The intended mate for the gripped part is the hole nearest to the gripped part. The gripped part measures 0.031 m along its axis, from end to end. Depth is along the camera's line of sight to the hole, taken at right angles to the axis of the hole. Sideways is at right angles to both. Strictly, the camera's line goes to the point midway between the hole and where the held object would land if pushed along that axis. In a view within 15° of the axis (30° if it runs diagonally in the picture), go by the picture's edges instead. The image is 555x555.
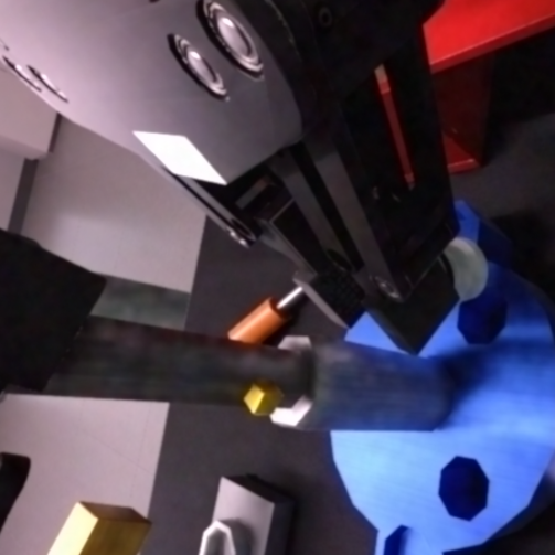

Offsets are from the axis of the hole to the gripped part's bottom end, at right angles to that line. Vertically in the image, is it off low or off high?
High
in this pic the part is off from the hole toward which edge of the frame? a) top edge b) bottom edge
a
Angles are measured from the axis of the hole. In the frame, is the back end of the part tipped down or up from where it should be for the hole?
down
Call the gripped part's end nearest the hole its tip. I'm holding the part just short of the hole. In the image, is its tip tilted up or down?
Up
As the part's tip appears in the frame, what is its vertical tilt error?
Tip tilted up
